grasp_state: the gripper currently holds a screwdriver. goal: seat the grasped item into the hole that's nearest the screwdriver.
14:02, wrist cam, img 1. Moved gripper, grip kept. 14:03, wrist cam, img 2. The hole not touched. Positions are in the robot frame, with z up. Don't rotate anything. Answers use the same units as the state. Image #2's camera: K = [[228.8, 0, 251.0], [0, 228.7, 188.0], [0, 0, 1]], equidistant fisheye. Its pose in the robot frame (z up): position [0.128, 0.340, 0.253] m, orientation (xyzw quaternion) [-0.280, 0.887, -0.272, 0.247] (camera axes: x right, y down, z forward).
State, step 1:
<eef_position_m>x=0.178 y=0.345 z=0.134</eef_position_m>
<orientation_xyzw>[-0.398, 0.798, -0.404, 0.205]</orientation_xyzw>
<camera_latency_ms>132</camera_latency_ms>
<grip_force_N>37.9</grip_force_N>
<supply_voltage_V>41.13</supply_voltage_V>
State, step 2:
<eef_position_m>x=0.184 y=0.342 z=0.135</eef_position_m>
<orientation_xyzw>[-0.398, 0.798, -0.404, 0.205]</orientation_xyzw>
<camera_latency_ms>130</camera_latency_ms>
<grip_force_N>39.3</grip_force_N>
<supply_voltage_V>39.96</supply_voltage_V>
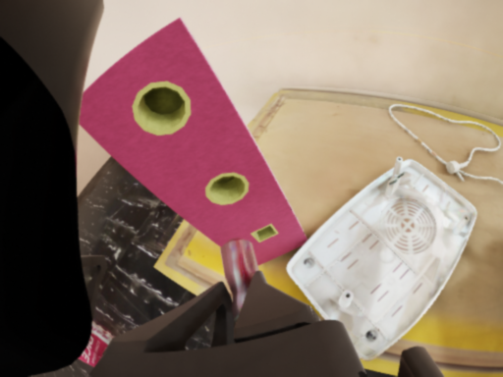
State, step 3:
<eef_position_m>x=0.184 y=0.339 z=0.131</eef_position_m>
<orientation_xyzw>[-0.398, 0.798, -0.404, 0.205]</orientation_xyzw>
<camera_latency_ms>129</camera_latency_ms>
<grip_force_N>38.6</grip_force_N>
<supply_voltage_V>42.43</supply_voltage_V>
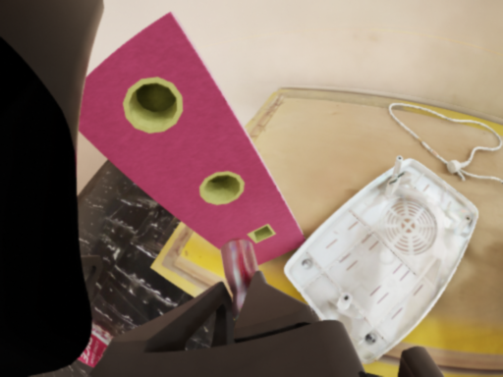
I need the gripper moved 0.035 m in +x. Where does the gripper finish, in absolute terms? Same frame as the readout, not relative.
x=0.219 y=0.339 z=0.131
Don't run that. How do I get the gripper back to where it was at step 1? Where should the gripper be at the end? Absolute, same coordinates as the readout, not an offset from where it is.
x=0.178 y=0.345 z=0.134
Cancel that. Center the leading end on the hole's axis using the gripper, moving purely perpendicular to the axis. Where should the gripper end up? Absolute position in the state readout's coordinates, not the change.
x=0.182 y=0.336 z=0.145
